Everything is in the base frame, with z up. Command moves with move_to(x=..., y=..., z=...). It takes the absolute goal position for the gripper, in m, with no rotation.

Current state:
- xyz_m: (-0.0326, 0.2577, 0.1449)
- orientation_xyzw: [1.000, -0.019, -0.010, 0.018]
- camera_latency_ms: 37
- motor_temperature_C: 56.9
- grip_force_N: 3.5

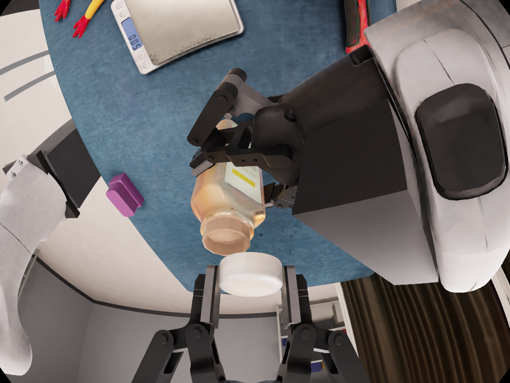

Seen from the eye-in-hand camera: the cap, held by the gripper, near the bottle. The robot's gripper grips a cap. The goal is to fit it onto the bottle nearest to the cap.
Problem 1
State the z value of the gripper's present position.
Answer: 0.1449 m
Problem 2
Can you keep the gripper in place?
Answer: move_to(x=-0.0326, y=0.2577, z=0.1449)
